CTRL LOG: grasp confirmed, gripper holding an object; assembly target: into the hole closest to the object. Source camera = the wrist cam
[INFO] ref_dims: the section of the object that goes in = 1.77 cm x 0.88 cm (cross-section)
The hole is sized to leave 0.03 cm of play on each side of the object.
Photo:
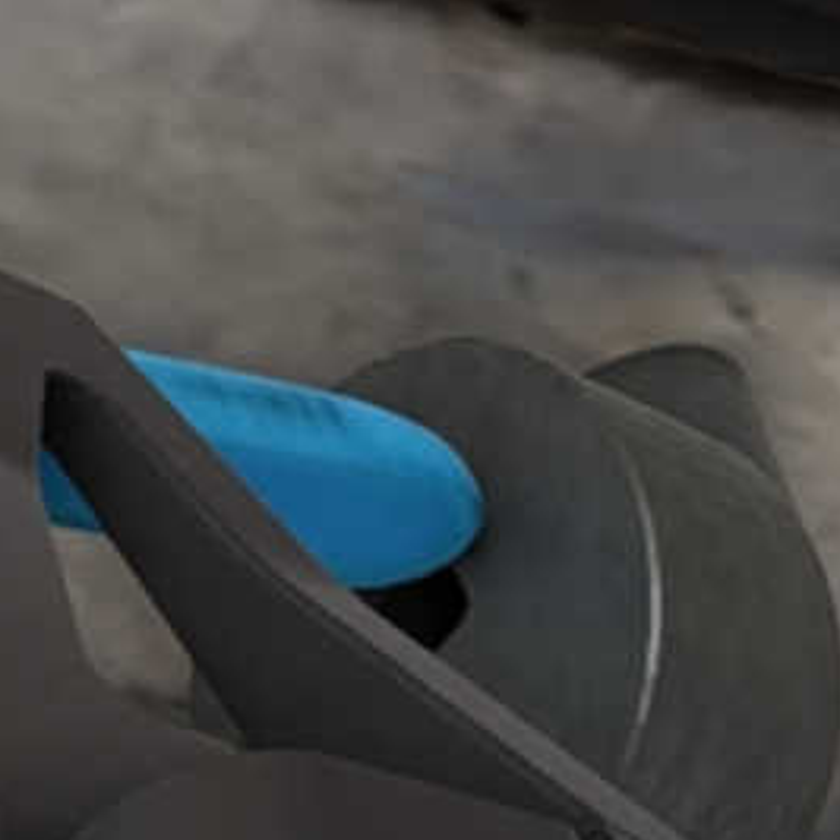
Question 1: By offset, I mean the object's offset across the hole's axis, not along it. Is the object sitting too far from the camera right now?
No
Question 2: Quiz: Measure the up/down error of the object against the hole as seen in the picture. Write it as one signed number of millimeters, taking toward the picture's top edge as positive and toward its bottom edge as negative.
+12.4 mm
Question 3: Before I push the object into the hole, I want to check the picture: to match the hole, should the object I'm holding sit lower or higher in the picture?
lower
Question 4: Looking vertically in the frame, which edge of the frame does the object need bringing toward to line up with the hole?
The bottom edge
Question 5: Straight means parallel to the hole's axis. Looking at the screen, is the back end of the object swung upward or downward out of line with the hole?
downward
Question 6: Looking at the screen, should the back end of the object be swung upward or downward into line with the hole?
upward
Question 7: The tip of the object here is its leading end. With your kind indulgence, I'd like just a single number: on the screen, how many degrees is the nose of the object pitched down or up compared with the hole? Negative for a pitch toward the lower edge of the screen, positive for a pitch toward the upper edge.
+5°
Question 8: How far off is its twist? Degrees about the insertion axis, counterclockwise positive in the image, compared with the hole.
-4
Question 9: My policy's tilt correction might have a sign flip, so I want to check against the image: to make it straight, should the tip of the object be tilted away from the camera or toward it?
The tip should be tilted toward the camera.
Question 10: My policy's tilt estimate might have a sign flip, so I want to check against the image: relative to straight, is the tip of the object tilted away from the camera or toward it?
The tip is tilted away from the camera.
